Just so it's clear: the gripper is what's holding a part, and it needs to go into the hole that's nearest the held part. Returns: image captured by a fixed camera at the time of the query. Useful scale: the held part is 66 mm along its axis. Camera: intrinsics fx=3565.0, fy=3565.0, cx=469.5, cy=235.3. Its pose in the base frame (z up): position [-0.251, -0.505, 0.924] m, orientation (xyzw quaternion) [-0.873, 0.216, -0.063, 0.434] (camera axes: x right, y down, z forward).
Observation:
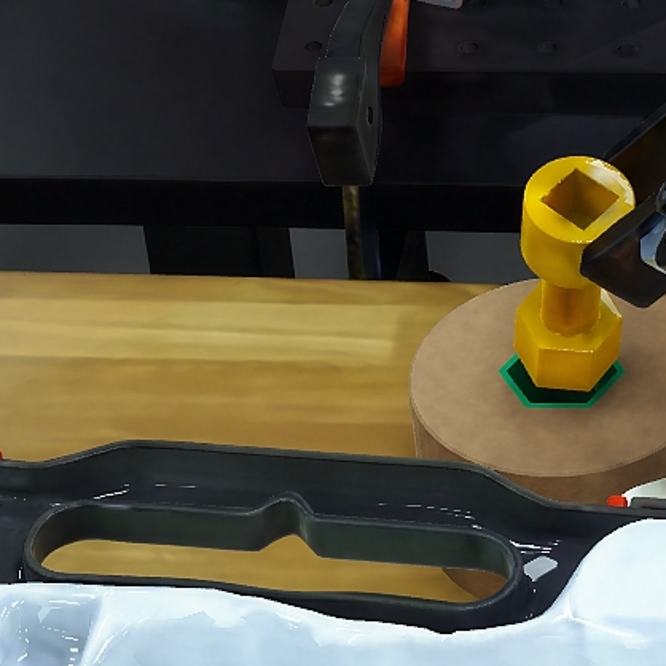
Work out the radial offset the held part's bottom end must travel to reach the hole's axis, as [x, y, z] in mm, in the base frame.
[-1.3, 0.9, 0.0]

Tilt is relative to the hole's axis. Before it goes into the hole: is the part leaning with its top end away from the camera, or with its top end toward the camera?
toward

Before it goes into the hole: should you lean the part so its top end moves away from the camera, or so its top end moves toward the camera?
away

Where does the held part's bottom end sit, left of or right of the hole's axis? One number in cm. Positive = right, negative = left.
0.15

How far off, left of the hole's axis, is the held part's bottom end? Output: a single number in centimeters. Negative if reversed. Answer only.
-0.15

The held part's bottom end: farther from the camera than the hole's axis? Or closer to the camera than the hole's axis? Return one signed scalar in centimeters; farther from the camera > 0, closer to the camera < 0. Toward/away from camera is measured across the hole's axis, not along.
-0.03

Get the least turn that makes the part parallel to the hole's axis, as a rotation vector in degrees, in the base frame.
[-15, 0, 0]

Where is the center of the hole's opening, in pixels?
(562, 371)

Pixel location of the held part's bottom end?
(566, 352)

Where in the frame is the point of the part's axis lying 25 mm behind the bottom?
(571, 296)

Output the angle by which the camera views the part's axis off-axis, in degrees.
37

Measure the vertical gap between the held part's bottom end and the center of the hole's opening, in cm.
0.67
